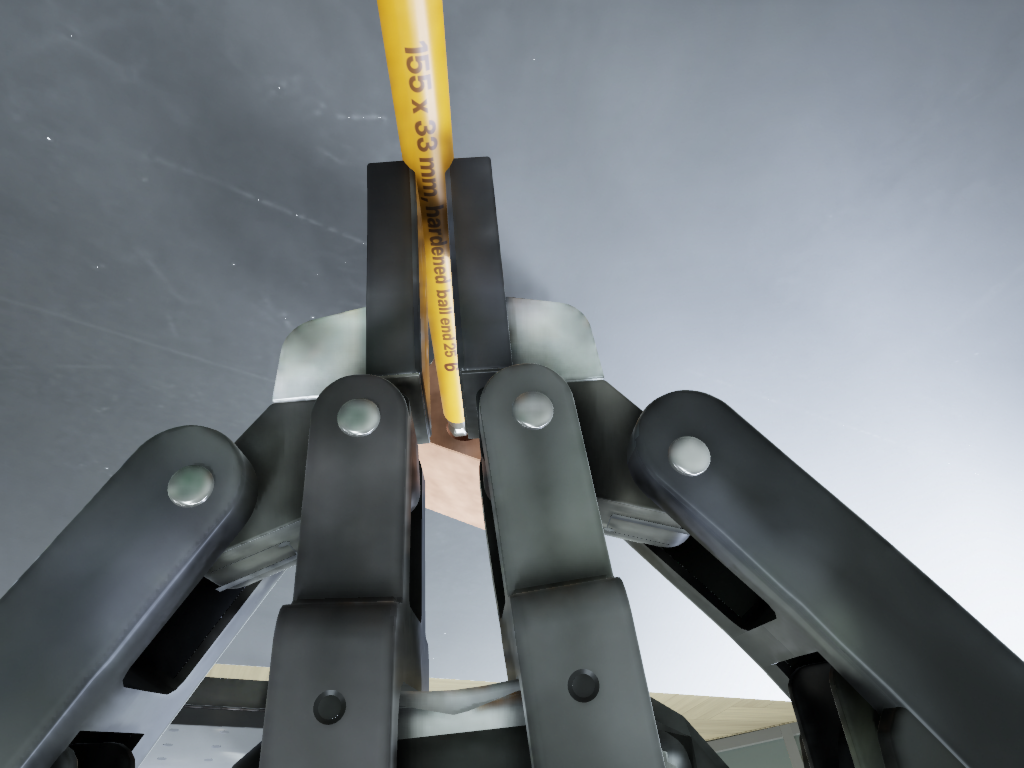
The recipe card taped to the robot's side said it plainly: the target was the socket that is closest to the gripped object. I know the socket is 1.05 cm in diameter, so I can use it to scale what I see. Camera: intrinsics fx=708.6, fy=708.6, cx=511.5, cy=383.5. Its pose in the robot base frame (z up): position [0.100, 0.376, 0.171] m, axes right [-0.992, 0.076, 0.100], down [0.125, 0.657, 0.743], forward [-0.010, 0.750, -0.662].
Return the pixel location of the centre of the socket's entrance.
[465, 425]
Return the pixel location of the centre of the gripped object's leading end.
[460, 428]
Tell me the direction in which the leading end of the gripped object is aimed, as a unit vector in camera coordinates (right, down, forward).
[-0.02, 0.46, 0.89]
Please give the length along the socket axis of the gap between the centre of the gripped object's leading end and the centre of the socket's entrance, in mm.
3.3
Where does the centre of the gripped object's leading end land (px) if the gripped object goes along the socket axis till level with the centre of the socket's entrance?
[460, 435]
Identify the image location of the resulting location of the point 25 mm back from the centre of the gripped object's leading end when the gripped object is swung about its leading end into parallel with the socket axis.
[453, 366]
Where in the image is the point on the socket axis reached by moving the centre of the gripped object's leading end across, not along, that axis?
[464, 418]
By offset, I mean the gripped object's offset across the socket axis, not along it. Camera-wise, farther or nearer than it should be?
Nearer
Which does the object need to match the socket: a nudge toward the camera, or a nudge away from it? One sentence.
It needs a nudge away from the camera.
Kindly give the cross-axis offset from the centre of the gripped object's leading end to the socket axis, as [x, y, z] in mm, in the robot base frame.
[-1.4, 0.1, -3.3]
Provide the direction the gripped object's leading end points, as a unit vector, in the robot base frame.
[0.07, 0.97, -0.25]
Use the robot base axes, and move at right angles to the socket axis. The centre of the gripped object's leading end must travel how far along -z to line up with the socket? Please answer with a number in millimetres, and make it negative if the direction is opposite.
3.3
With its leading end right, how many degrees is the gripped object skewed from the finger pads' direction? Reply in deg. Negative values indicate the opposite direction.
0
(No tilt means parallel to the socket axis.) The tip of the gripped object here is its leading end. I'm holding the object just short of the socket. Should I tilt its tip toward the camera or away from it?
Toward the camera.
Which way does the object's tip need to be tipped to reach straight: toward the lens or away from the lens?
Toward the lens, by 15°.
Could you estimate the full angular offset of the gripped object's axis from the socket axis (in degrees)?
15
